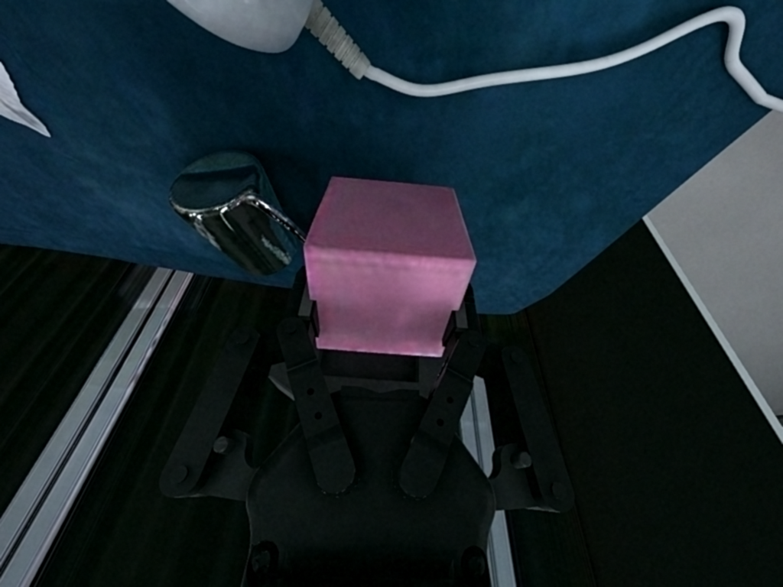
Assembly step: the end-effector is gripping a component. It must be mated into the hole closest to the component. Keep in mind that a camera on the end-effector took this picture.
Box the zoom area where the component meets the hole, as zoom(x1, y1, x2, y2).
zoom(240, 150, 500, 410)
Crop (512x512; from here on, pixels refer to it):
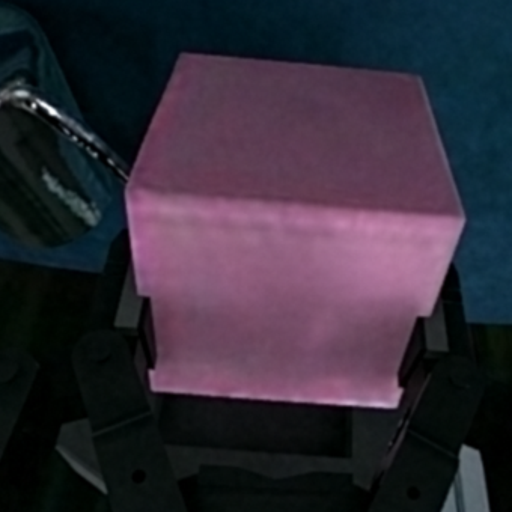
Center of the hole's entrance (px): (259, 360)
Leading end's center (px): (279, 312)
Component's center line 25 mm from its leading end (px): (286, 255)
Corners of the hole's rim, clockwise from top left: (179, 276), (351, 291), (352, 459), (147, 443)
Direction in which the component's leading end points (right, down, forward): [-0.10, 0.72, 0.69]
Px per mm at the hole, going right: 2.7
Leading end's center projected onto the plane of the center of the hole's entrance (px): (273, 360)
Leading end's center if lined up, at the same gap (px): (262, 312)
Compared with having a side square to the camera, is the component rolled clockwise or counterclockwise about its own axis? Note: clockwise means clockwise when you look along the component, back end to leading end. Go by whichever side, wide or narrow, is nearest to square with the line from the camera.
Counterclockwise
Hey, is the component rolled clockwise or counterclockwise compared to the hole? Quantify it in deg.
1° counterclockwise
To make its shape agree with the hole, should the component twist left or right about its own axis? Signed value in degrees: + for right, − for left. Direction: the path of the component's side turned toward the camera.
-1
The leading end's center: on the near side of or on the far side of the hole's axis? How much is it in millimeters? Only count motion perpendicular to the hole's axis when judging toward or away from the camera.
0.5 mm to the far side
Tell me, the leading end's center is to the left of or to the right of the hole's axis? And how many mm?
5.5 mm right
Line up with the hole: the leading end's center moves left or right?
Left
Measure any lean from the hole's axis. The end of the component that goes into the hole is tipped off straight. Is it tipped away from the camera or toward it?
toward
